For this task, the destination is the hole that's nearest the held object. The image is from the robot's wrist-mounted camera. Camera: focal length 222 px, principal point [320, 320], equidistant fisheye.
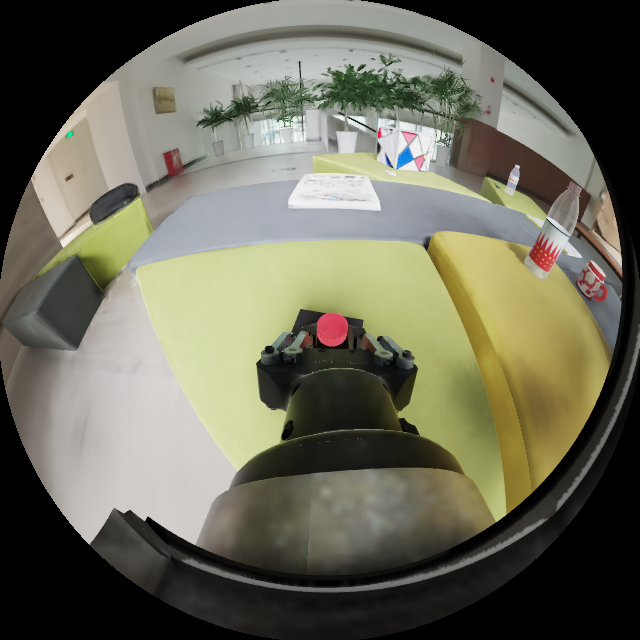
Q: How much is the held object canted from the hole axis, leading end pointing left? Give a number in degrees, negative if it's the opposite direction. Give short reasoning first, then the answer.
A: Leading end at [331, 334]
10 mm back along its center line: [332, 329]
If it were straight, that would be at [332, 328]
The difference has a component of 0.1 px right
At about 0.96 px/mm, that's 0.1 / 0.96 = 0.1 mm
Its top leans asin(0.1 / 10) = 1° that way, so its leading end points left
Answer: 1
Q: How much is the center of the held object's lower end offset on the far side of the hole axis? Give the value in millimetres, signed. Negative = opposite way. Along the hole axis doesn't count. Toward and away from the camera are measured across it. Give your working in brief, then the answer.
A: Leading end at [331, 334], hole at [331, 332]
Gap along the axis ≈ 1.4 mm
Pushed straight in, it lands at [331, 334]
Its miss has a component of 2.3 px closer to the camera
Scale that way ≈ 0.75 px/mm
Offset = 2.3 / 0.75 = 3.1 mm
Answer: -3.1
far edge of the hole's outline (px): [331, 319]
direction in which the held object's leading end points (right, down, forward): [0.02, 0.55, 0.84]
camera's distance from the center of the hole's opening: 24.4 cm
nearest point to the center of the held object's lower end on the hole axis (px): [331, 331]
